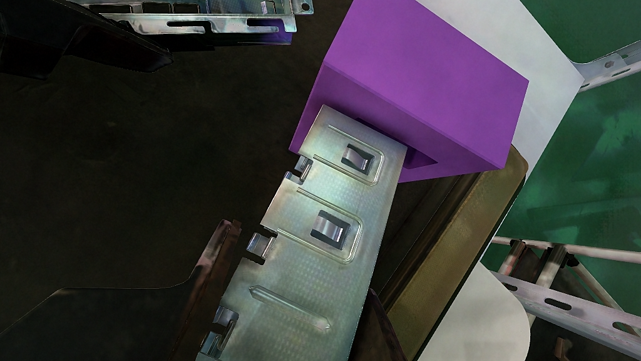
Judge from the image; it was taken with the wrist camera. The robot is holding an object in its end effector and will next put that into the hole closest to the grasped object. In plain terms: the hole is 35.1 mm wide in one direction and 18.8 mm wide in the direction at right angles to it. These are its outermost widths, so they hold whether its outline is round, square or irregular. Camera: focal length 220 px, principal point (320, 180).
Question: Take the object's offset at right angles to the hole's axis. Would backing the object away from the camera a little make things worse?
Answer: No
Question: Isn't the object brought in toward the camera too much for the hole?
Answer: Yes
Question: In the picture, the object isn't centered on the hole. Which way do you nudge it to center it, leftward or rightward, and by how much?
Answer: Rightward, 11.1 mm
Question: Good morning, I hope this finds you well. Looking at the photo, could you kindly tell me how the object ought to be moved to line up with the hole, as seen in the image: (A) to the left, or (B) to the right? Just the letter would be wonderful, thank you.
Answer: B
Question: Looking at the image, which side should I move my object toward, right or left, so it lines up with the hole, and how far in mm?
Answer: Right, 11.1 mm
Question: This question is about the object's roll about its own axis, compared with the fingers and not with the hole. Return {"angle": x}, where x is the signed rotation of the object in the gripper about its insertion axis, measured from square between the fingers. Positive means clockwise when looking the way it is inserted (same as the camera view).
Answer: {"angle": -14}
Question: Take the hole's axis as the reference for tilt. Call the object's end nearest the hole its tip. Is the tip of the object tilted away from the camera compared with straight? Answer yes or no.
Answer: yes
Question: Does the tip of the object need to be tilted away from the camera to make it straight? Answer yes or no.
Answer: no
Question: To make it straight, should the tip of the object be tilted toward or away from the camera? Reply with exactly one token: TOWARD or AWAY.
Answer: TOWARD
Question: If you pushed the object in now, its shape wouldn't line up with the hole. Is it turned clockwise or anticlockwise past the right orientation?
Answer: It's turned anticlockwise past it.
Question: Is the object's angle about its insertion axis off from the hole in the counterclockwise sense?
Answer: Yes.
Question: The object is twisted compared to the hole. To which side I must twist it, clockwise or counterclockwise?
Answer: Clockwise
